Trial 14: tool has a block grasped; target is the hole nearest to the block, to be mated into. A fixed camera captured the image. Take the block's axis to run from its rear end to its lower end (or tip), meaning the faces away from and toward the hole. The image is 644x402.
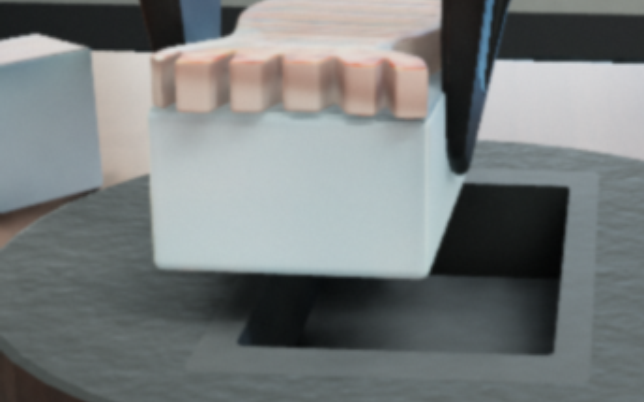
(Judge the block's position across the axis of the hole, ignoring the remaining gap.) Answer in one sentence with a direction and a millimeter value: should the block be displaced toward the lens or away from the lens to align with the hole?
It should be displaced 3 mm toward the lens.
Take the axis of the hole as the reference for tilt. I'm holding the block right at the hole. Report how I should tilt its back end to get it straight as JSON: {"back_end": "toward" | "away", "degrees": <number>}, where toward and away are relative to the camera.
{"back_end": "toward", "degrees": 4.4}
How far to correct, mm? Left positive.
-14 mm
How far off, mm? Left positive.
14 mm
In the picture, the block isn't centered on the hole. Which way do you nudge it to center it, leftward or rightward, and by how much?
Rightward, 14 mm
